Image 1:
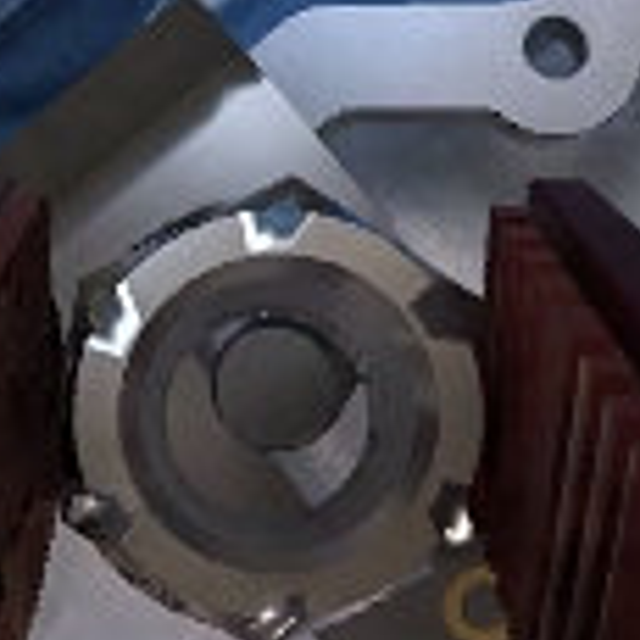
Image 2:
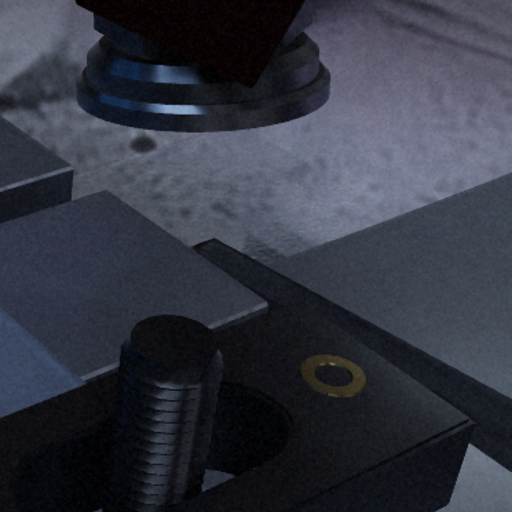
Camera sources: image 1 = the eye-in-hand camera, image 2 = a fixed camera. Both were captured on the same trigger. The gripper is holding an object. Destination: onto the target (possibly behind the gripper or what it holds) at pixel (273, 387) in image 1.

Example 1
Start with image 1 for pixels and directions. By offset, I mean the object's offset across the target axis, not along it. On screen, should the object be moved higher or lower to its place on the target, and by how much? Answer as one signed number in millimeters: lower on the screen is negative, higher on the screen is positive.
-0.7 mm

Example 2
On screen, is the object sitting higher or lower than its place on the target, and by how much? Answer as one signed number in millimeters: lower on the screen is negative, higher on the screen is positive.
+0.7 mm

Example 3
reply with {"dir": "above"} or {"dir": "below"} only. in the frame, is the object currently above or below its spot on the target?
{"dir": "above"}

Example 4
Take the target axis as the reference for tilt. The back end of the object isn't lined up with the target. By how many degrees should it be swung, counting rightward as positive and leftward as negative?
-9°

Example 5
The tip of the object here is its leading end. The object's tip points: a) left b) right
a

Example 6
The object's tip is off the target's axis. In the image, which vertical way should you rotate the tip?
Up

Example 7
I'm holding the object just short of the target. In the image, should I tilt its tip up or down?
Up

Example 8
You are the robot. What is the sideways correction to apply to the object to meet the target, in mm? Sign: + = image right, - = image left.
-3.9 mm

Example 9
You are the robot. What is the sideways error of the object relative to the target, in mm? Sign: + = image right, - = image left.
+3.9 mm
